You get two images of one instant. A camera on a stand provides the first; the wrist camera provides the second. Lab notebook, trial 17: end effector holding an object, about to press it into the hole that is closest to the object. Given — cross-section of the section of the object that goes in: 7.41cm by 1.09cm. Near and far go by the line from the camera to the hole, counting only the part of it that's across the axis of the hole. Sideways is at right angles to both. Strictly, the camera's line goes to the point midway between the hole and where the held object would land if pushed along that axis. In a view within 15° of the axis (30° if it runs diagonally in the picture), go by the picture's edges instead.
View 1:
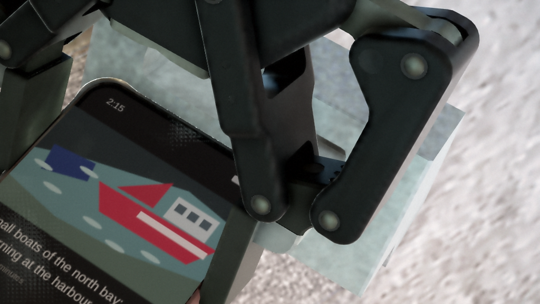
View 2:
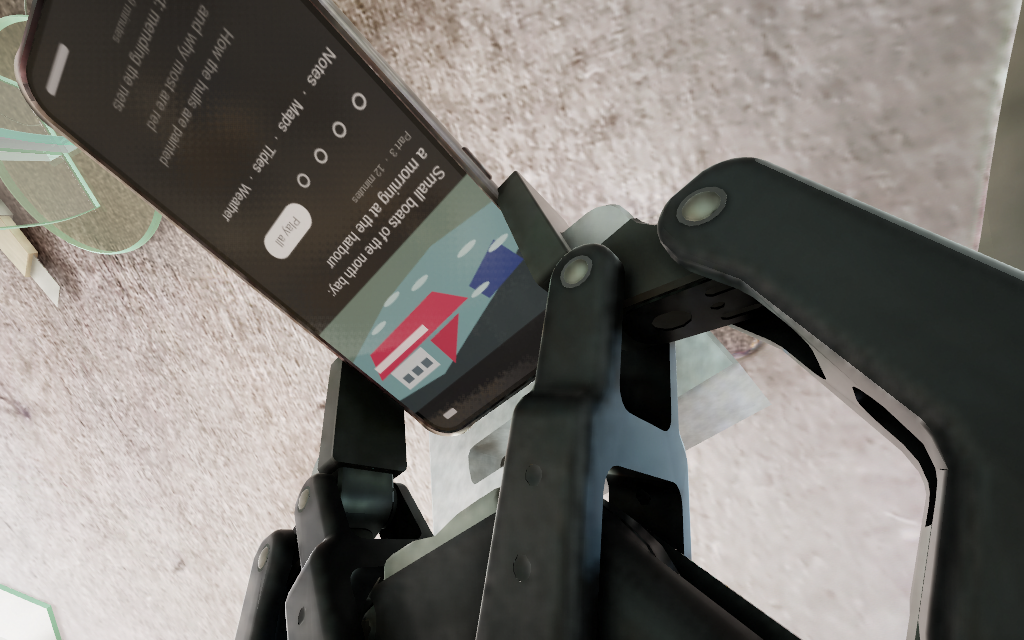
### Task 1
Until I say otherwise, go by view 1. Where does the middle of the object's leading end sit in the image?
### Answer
(193, 127)
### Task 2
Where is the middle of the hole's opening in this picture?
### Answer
(240, 112)
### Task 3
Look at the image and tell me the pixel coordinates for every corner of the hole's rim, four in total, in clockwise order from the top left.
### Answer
(148, 39), (349, 152), (334, 187), (139, 74)
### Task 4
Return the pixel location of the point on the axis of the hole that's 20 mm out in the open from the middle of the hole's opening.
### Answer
(210, 137)
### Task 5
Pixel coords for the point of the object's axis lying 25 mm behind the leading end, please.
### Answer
(146, 183)
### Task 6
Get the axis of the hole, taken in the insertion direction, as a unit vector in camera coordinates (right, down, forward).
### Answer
[0.44, -0.44, 0.78]
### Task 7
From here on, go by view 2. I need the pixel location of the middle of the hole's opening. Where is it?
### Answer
(541, 417)
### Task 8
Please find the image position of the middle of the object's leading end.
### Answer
(525, 385)
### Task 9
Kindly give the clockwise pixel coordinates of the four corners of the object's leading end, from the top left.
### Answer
(464, 421), (599, 323), (603, 339), (458, 441)
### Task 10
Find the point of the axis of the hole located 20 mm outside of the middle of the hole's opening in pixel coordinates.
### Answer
(503, 401)
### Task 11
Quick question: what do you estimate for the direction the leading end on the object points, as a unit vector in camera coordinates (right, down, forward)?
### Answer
[0.69, 0.68, 0.26]
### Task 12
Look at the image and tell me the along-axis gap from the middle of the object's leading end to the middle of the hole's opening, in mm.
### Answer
16.8
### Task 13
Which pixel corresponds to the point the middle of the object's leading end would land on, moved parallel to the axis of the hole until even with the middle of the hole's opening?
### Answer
(555, 401)
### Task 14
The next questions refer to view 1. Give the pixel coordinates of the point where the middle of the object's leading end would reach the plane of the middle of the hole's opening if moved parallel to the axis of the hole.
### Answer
(219, 106)
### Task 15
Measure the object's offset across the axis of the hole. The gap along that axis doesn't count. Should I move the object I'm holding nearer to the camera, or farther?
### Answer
I should move it nearer.
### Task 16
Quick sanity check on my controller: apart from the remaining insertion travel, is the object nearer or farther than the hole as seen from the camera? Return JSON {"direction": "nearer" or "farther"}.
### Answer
{"direction": "farther"}
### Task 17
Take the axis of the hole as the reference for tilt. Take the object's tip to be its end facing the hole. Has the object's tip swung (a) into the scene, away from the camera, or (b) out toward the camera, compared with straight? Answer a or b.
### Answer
b
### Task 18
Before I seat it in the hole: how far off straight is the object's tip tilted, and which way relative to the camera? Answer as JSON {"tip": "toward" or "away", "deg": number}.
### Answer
{"tip": "toward", "deg": 23}
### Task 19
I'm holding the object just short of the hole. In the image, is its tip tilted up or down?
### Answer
Up
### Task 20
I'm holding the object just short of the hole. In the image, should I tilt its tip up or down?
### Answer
Down
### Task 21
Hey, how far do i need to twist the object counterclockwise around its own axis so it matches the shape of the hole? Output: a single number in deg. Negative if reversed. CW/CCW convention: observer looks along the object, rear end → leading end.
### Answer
1
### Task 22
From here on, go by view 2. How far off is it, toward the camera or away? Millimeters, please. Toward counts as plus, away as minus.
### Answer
+3.1 mm
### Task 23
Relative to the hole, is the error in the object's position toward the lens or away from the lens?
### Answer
Toward the lens
